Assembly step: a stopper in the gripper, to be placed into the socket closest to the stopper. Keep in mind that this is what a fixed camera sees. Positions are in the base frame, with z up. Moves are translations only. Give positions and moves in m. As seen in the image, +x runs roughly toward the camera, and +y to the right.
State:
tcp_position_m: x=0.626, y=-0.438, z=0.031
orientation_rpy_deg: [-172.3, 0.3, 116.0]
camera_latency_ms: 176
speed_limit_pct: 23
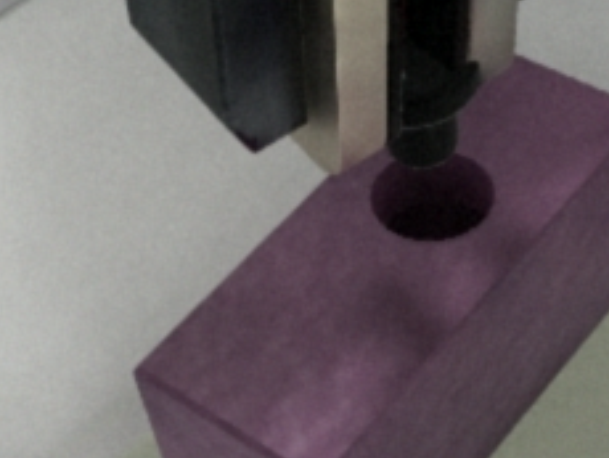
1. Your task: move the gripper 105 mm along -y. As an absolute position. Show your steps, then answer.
Now at x=0.626, y=-0.438, z=0.031
Move by x=0.000, y=-0.105, z=0.000
x: 0.626 + 0.000 = 0.626
y: -0.438 - 0.105 = -0.543
z: 0.031 + 0.000 = 0.031
Answer: x=0.626, y=-0.543, z=0.031

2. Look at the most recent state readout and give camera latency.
176 ms

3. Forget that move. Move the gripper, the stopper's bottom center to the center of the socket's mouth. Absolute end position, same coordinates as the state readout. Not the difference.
x=0.623, y=-0.437, z=0.021
